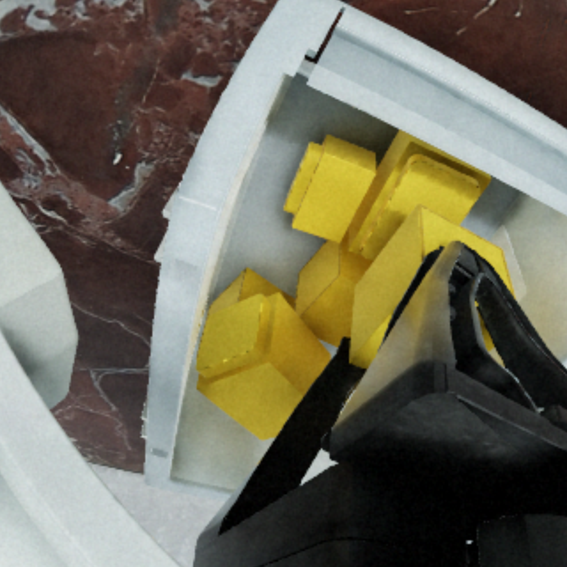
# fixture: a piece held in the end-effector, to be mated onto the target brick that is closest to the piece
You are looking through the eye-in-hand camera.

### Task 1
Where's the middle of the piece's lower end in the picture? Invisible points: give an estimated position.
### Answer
(426, 267)
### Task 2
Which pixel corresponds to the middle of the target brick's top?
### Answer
(418, 223)
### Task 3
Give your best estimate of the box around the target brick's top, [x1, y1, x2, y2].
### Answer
[356, 156, 485, 278]
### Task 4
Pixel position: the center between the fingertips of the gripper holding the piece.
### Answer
(417, 307)
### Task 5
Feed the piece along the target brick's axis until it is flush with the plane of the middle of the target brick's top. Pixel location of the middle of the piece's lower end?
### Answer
(421, 236)
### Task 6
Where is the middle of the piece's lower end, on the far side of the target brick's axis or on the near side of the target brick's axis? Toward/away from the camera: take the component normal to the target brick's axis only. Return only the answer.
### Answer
far side
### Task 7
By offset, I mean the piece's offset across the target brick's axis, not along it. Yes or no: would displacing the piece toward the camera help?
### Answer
Yes
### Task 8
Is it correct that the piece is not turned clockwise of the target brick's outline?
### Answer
No
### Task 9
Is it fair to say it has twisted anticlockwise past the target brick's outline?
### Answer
No
